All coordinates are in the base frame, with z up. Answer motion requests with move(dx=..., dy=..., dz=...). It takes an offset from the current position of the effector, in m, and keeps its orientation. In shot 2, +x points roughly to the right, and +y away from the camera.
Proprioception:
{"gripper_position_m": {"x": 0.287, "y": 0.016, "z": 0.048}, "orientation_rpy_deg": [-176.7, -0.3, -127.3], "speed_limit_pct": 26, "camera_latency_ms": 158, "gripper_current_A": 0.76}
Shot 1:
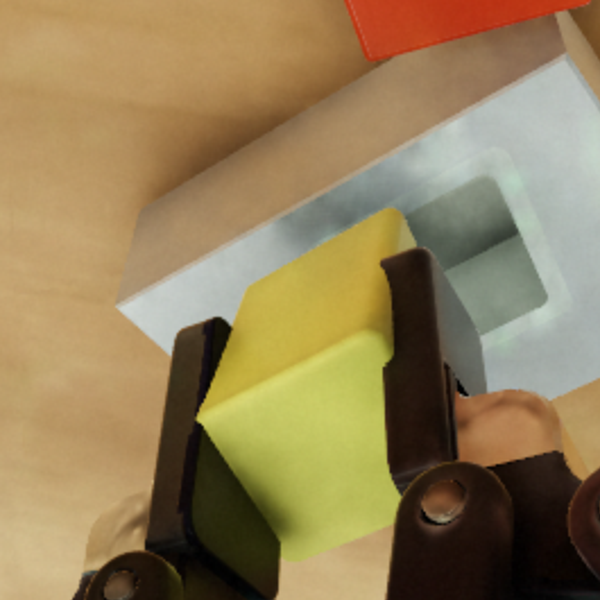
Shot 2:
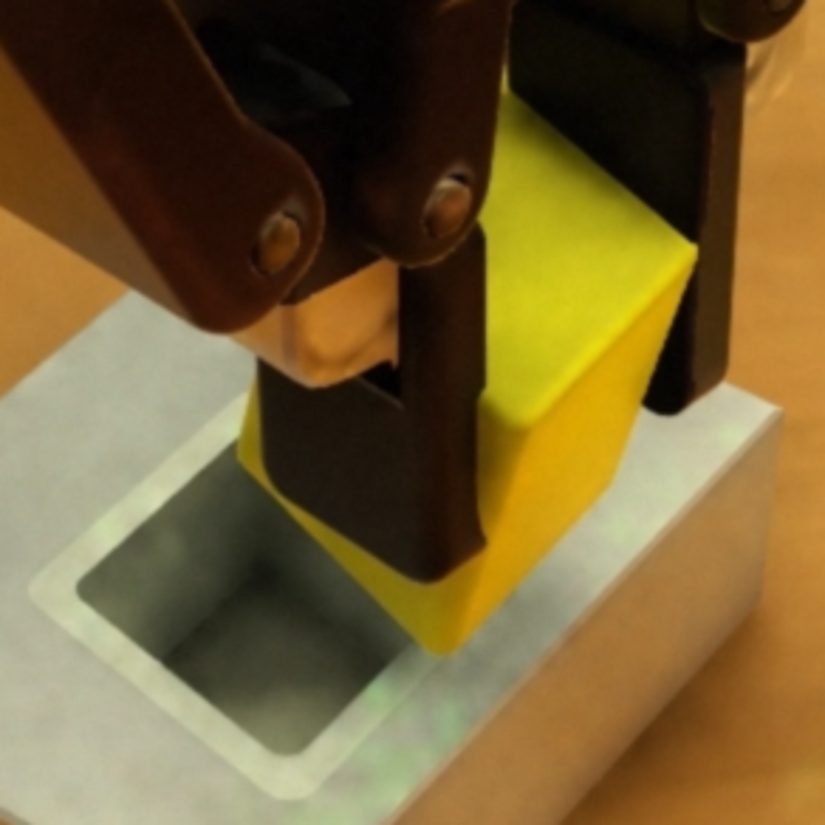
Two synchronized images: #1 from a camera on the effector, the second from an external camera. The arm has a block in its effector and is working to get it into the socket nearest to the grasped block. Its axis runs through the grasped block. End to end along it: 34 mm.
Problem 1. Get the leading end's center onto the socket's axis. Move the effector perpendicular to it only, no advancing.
move(dx=-0.013, dy=-0.006, dz=0.000)
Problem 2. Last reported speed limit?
26%
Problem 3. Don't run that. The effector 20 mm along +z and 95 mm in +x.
move(dx=0.095, dy=0.000, dz=0.020)
